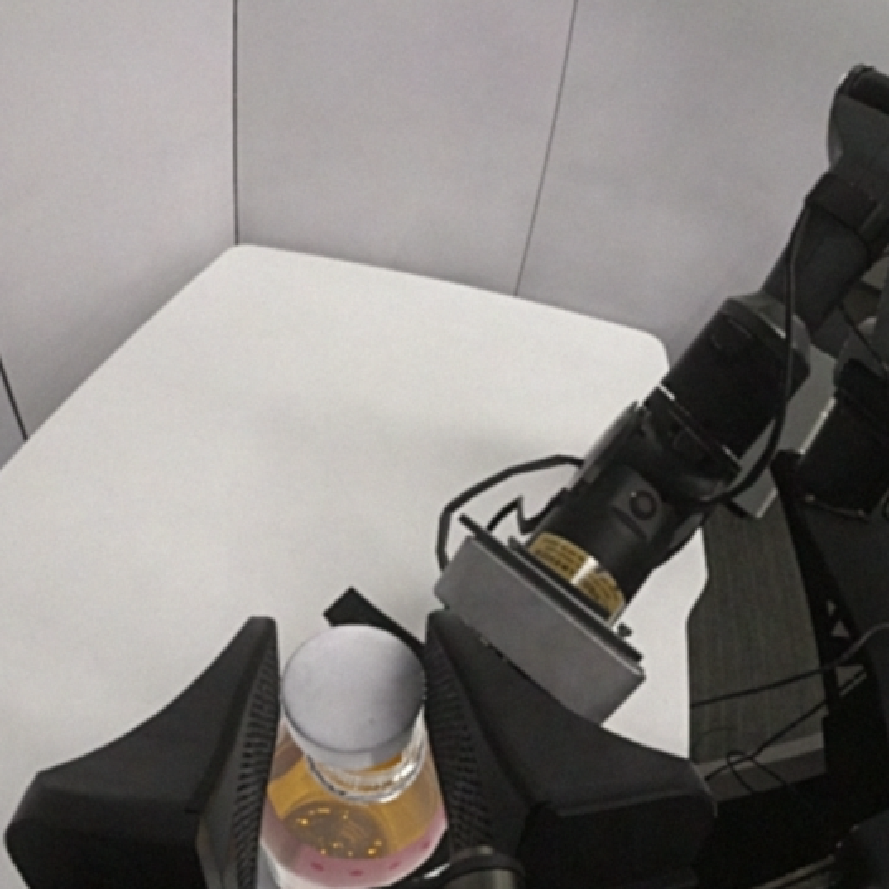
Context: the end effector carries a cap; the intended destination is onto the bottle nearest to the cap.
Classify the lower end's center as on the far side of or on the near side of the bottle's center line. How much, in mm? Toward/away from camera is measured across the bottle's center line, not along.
Far side, 2.1 mm

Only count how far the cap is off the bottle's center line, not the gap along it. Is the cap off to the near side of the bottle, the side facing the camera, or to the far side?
far

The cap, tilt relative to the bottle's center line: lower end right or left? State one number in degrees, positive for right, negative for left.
6

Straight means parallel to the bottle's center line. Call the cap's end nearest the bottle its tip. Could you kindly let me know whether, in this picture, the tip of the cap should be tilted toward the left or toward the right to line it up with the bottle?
The tip should be tilted toward the left.

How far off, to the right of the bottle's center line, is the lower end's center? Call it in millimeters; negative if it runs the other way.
-4.5

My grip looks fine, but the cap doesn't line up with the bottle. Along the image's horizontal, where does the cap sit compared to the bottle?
To the left of it.

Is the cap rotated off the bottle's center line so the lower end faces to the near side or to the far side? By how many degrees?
0°
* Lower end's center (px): (353, 707)
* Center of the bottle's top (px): (369, 727)
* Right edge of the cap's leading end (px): (420, 719)
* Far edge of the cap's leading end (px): (367, 651)
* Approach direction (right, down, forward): [-0.06, 0.74, 0.67]
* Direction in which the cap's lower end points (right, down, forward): [0.04, 0.76, 0.65]
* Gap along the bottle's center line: 4.8 mm
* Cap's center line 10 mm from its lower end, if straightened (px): (357, 690)
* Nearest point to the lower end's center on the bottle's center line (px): (371, 720)
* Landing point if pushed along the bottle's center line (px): (352, 715)
